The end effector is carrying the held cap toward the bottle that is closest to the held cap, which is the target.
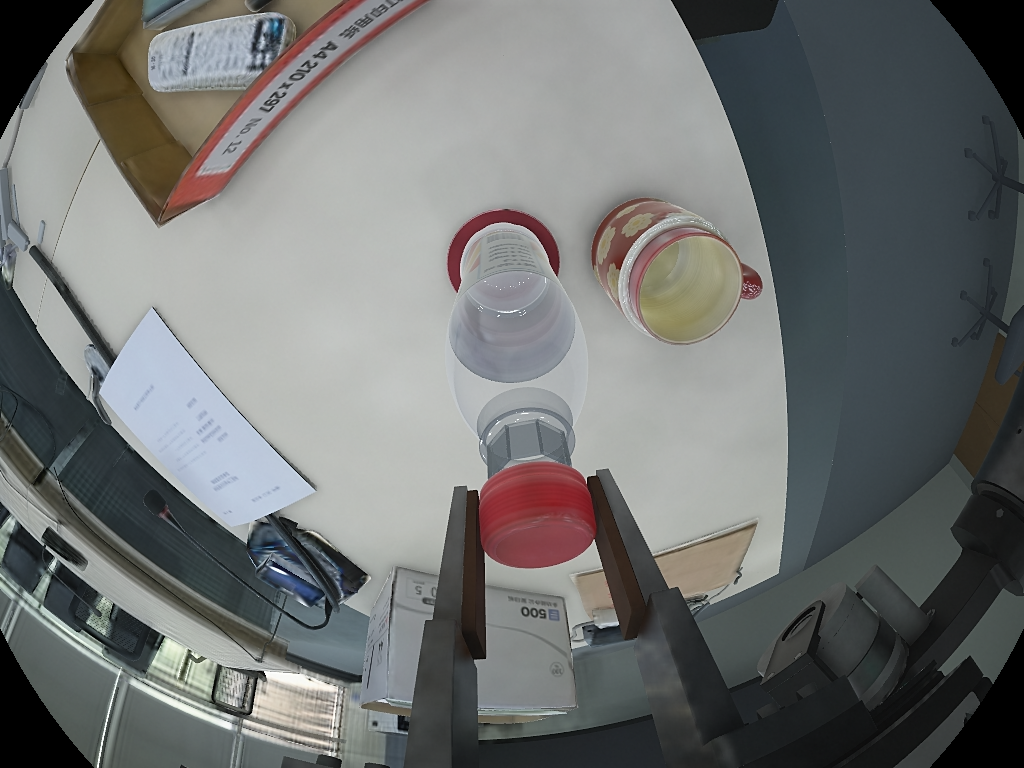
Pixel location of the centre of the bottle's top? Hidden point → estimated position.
(532, 482)

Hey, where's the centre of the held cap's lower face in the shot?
(533, 494)

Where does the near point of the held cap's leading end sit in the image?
(529, 460)

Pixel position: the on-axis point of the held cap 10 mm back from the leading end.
(537, 523)

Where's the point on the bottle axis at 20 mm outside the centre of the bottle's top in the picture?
(539, 537)

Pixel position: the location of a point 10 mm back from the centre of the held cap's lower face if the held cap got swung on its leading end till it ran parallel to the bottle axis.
(537, 521)

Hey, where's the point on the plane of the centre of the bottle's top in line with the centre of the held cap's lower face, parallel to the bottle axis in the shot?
(532, 483)

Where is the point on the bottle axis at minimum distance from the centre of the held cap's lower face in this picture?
(533, 493)

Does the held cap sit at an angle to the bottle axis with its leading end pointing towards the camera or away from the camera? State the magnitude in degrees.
4° towards

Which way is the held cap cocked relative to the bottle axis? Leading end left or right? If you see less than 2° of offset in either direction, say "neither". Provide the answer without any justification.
neither
